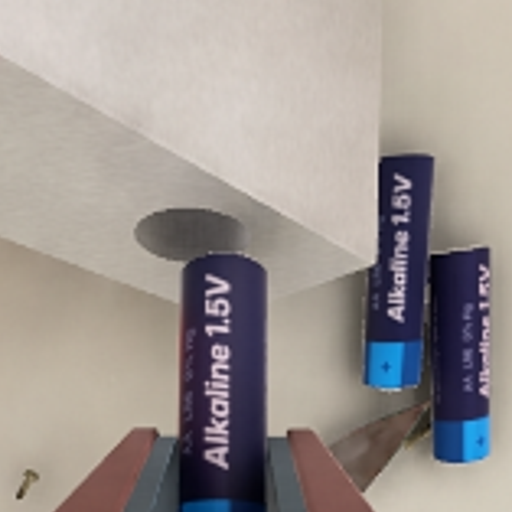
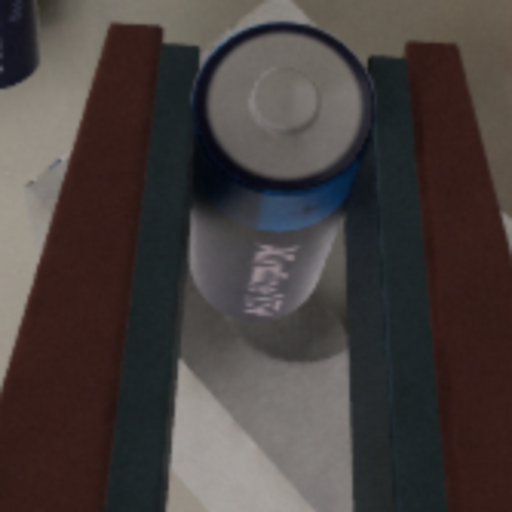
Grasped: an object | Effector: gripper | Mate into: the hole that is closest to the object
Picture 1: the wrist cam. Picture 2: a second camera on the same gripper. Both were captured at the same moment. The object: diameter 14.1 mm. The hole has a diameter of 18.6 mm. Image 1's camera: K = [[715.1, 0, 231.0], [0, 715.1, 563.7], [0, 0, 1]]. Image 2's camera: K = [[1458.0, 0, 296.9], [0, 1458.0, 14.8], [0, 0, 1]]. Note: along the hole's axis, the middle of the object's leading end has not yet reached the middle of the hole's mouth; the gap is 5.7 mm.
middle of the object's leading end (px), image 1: (224, 274)
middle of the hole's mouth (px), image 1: (192, 237)
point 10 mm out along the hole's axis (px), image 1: (190, 299)
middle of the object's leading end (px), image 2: (255, 256)
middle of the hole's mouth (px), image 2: (299, 278)
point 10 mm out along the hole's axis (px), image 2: (308, 248)
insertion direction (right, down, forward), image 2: [-0.10, 0.47, 0.88]
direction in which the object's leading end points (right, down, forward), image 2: [-0.07, 0.38, 0.92]
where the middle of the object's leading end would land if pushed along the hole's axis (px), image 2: (252, 273)
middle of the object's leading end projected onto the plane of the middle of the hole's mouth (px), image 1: (224, 239)
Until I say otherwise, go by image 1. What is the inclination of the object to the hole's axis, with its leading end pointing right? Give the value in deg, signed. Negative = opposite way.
-0.9
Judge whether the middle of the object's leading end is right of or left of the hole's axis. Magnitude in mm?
5.2 mm right
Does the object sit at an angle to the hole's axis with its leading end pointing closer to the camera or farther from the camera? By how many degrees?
5.6 deg farther
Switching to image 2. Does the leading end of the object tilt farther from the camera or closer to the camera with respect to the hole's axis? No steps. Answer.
farther
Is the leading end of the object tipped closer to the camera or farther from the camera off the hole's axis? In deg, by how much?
5.6 deg farther
